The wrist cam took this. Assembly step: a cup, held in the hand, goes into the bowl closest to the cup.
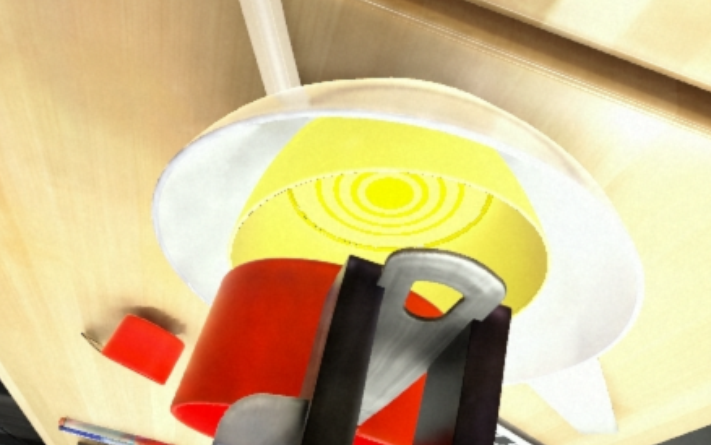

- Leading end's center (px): (340, 313)
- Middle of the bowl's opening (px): (386, 288)
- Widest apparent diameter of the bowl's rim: 482 px
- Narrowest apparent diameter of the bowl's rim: 253 px
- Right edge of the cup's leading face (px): (454, 341)
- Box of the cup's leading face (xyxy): [226, 254, 456, 357]
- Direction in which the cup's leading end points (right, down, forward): [0.22, -0.87, 0.45]
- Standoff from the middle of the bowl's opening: 14.3 mm
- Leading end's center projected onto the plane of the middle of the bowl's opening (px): (348, 279)
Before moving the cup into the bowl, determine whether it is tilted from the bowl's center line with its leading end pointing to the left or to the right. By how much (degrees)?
Right, 1°
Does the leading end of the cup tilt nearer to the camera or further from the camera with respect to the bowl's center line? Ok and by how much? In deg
Nearer, 6°
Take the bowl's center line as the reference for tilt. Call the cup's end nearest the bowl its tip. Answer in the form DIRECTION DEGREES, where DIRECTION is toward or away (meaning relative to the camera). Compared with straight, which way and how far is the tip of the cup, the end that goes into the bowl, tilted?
toward 6
